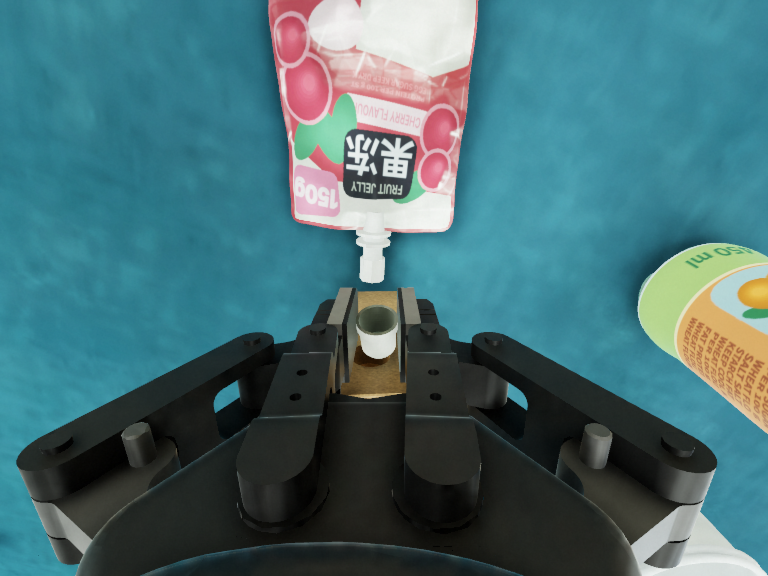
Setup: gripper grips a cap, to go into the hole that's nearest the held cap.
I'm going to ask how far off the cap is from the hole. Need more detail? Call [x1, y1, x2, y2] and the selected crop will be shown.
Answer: [330, 270, 450, 390]
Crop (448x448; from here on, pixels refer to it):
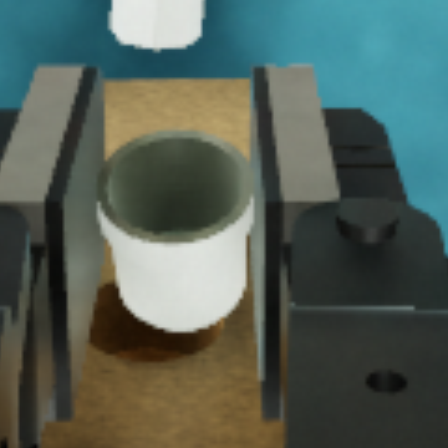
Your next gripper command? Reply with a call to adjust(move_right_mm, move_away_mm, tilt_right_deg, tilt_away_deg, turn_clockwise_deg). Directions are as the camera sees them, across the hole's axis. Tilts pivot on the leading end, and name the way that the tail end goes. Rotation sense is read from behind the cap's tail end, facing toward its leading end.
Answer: adjust(-3.6, -2.9, 4, 17, 0)
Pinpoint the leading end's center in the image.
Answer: (182, 289)
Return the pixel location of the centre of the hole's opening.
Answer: (150, 317)
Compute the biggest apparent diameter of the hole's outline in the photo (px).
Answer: 149 px
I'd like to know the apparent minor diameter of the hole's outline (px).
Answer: 85 px
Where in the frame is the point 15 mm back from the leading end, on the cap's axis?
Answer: (176, 196)
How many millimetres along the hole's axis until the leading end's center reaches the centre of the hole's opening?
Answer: 1.9 mm
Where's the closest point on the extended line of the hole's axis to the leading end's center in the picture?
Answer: (150, 302)
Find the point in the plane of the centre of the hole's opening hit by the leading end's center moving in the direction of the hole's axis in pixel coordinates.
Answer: (182, 303)
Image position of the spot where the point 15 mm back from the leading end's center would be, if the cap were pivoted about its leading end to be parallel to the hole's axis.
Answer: (186, 171)
